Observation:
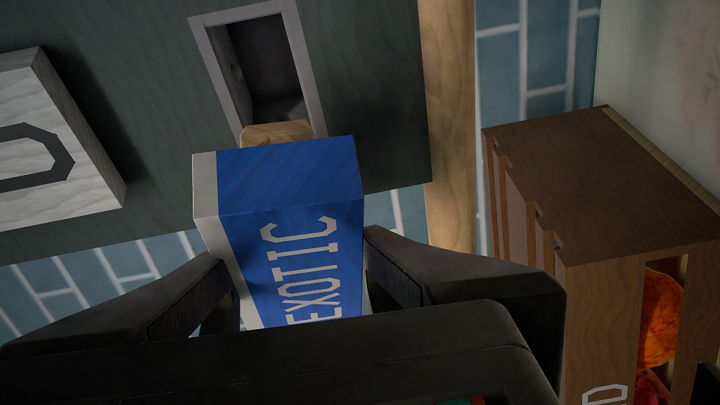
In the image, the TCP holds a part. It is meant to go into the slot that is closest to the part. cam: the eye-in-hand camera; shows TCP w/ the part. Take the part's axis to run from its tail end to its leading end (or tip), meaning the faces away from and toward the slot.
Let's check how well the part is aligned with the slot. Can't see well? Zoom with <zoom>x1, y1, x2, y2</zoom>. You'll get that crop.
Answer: <zoom>60, 0, 450, 390</zoom>
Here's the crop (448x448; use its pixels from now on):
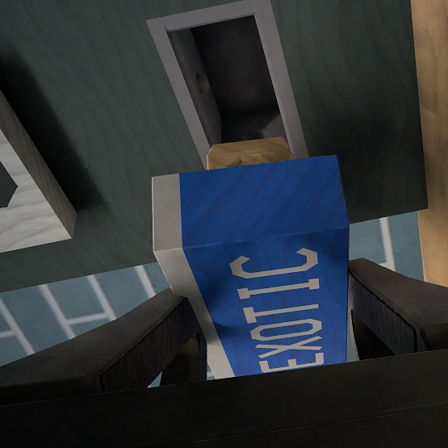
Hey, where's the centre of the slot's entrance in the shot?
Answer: [236, 98]
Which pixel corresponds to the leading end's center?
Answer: [256, 186]
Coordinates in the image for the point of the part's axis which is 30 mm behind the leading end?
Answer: [268, 297]
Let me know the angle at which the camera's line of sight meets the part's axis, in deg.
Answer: 55.7°
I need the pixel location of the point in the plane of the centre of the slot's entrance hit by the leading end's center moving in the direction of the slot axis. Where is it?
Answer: [253, 139]
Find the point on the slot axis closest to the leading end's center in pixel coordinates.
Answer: [238, 145]
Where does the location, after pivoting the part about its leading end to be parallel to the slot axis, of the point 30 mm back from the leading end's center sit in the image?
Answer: [262, 280]
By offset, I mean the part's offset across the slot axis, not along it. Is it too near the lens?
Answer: No
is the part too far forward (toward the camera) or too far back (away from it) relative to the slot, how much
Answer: too far back, 12.9 mm
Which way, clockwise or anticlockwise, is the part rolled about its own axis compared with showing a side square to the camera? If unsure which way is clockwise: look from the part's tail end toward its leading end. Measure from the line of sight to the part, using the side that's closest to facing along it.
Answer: Anticlockwise
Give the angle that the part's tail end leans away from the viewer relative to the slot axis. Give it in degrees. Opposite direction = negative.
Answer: 13.5
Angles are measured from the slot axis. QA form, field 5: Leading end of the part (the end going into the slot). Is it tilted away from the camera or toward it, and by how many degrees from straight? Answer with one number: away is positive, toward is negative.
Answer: -13.5°
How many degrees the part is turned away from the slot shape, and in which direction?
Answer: 6.9° clockwise
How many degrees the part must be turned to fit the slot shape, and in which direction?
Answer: 6.9° counterclockwise
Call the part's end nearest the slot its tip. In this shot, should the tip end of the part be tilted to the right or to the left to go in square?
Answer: It should be tilted to the right.
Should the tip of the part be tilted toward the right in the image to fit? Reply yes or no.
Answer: yes
